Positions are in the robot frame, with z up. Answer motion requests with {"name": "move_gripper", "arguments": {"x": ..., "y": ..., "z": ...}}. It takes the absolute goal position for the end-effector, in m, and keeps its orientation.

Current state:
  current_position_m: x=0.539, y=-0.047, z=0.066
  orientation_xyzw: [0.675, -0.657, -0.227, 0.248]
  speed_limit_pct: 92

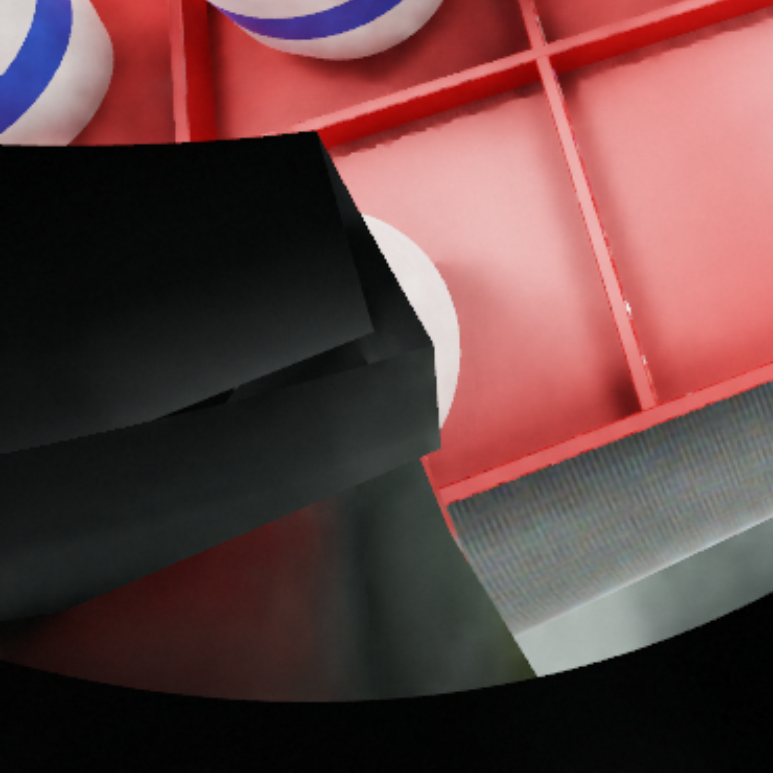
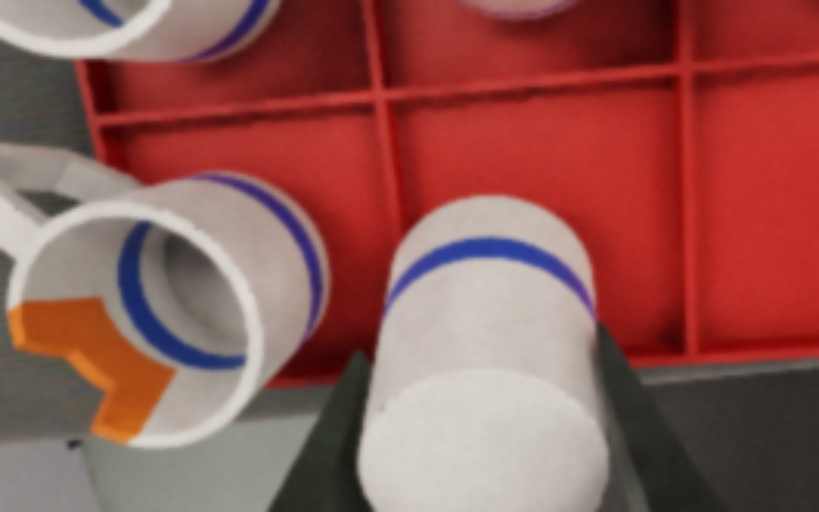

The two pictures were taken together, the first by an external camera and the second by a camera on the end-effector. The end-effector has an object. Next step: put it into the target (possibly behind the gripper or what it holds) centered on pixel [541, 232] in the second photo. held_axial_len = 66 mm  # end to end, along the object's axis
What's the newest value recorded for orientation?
[0.675, -0.657, -0.227, 0.248]
